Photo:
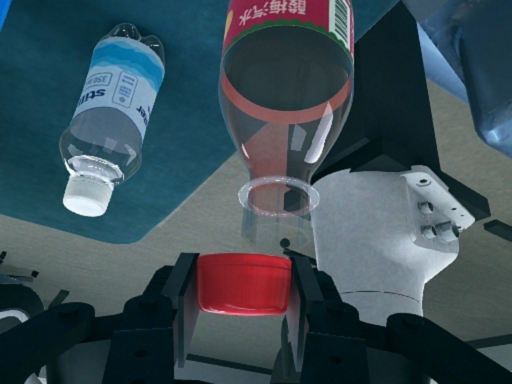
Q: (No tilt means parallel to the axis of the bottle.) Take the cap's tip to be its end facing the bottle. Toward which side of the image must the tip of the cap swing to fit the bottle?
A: Right

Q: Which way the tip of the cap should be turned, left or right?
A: It should be turned to the right.

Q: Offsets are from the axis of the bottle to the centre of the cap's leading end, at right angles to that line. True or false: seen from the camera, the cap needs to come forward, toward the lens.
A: False

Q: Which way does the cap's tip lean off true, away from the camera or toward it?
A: Toward

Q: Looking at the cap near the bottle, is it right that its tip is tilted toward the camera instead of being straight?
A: Yes

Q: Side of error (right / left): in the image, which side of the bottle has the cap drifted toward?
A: Left

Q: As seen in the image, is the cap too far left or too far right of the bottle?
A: Too far left
